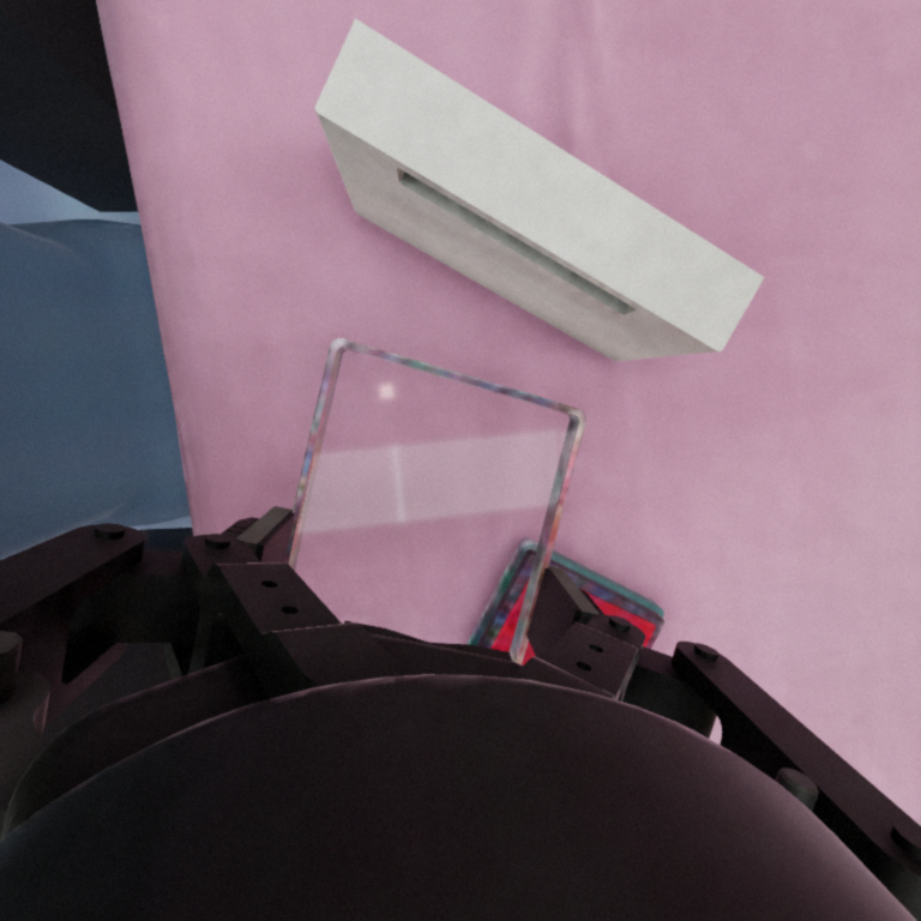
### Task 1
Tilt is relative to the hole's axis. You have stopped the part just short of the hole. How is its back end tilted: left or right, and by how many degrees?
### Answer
Right, 12°

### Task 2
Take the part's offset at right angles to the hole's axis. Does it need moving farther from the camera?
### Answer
Yes.

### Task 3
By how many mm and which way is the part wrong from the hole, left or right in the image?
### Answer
3.2 mm right

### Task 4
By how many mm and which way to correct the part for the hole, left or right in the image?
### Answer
3.2 mm left

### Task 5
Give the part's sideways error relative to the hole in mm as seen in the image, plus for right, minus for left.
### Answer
+3.2 mm
